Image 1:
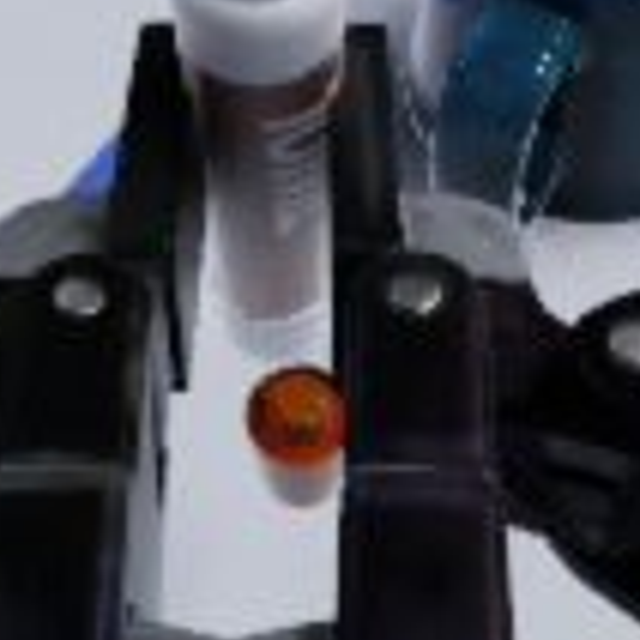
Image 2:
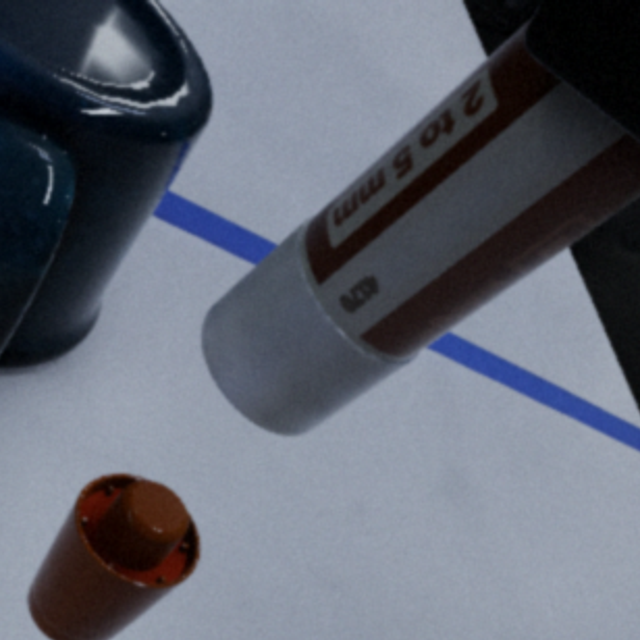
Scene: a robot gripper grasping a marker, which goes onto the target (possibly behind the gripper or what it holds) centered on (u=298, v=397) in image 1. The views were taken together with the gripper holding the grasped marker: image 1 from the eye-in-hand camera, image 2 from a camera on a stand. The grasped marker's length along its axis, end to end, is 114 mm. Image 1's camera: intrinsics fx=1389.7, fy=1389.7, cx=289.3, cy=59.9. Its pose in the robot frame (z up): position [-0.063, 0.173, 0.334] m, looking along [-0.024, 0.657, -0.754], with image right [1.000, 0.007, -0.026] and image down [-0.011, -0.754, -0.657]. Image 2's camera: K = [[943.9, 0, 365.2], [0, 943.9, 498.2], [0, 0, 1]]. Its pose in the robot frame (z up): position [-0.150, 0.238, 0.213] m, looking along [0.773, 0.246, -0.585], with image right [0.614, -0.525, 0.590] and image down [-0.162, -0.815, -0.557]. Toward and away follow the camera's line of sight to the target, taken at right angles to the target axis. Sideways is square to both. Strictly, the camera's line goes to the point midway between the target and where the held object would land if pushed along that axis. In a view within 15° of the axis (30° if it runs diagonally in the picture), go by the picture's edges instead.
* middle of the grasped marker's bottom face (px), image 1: (275, 305)
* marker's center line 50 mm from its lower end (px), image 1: (267, 152)
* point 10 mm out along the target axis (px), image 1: (297, 368)
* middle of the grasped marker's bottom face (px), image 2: (265, 367)
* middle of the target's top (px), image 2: (158, 506)
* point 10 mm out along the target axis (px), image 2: (194, 464)
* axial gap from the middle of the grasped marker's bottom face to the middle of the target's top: 30.7 mm
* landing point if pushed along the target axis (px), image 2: (143, 514)
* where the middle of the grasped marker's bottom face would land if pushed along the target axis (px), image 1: (281, 401)
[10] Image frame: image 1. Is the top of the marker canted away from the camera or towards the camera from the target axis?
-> towards
